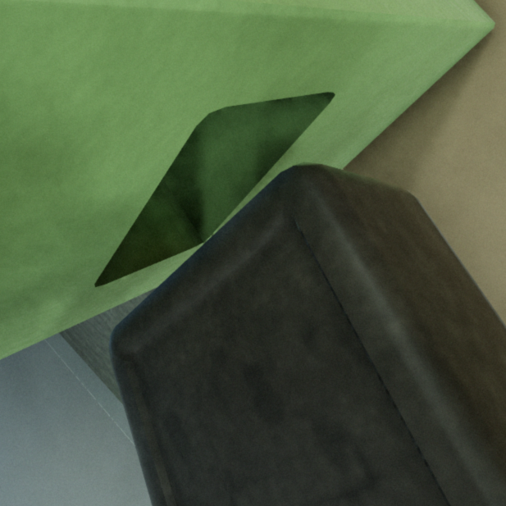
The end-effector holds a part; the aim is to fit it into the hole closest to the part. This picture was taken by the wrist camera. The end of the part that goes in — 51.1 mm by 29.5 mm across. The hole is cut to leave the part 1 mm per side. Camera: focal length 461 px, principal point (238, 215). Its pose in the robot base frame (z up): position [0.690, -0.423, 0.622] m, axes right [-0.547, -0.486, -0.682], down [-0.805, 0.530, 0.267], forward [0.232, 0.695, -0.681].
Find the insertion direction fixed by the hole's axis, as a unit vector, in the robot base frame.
[1.00, 0.00, 0.00]
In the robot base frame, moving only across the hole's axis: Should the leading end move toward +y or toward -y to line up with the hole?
+y
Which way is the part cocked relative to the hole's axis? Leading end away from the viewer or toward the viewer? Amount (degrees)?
away, 11.9°
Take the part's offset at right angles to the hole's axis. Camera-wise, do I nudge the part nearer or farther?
farther
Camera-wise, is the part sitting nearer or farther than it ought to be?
nearer
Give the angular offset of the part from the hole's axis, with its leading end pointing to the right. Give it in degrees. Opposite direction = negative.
8.3
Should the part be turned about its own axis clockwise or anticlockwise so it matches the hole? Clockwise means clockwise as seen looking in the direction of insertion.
anticlockwise
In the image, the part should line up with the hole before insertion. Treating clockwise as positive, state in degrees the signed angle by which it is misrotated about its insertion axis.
+12.3°
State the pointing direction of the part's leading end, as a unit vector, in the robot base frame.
[0.97, 0.05, -0.24]
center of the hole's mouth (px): (204, 199)
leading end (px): (246, 256)
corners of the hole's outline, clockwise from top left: (206, 109), (341, 90), (203, 243), (90, 290)
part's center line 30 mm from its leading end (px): (331, 440)
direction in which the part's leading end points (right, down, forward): [-0.39, -0.82, 0.43]
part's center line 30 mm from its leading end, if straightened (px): (354, 419)
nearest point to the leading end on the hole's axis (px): (246, 262)
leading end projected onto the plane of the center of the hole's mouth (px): (201, 189)
